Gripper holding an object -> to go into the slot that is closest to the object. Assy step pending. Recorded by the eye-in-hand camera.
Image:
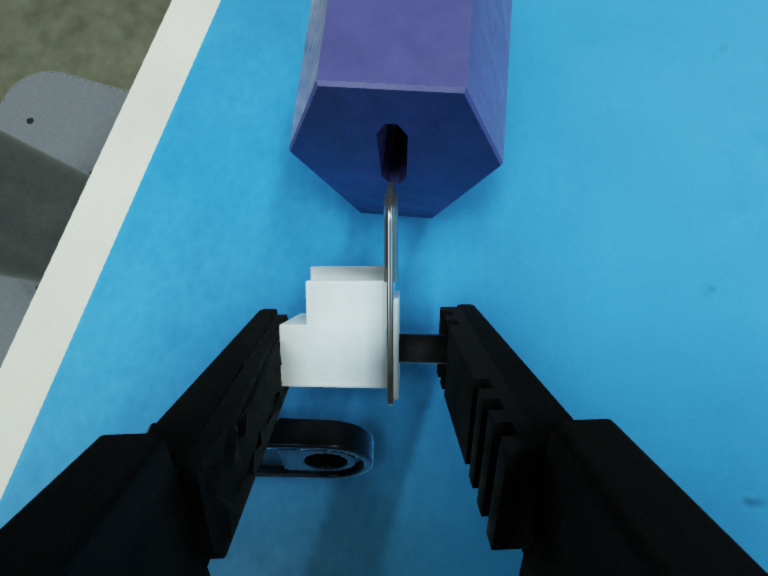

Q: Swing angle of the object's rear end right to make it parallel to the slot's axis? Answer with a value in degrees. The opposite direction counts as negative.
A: -6.3

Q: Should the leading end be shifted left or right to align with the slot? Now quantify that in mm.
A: 0.2 mm left

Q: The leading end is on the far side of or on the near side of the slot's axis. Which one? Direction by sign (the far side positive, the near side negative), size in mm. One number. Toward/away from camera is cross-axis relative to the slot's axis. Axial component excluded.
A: 2.4

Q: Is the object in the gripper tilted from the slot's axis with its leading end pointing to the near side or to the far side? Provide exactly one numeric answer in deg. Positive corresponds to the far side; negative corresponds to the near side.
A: -12.9

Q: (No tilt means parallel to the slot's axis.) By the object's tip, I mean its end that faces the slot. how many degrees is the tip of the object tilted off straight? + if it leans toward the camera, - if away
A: +12.9°
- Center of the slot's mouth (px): (393, 158)
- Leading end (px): (391, 183)
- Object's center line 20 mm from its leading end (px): (391, 286)
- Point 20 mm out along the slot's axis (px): (382, 262)
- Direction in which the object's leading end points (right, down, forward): [0.00, -1.00, -0.09]
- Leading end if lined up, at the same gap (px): (391, 177)
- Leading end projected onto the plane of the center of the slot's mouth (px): (393, 165)
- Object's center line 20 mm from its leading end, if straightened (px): (380, 285)
